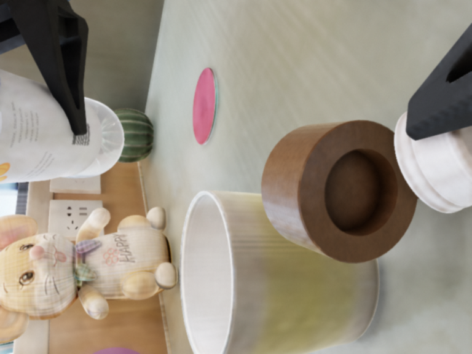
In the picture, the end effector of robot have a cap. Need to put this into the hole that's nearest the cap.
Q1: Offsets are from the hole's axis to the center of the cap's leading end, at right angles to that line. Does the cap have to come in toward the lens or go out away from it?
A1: out
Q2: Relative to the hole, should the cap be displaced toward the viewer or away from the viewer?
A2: Away from the viewer
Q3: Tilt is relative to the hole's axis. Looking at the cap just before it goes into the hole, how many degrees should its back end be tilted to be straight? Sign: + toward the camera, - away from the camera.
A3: +9°
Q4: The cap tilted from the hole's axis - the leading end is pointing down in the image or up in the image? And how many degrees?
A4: 22° down
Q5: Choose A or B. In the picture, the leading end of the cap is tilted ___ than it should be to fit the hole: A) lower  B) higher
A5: A
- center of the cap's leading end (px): [432, 160]
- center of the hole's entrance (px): [362, 192]
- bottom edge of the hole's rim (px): [357, 236]
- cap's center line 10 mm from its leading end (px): [464, 147]
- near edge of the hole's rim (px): [324, 189]
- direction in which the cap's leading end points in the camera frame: [-0.49, 0.31, 0.81]
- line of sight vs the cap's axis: 57°
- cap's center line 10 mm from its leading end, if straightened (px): [461, 161]
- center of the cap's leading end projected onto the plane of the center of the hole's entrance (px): [354, 157]
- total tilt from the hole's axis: 24°
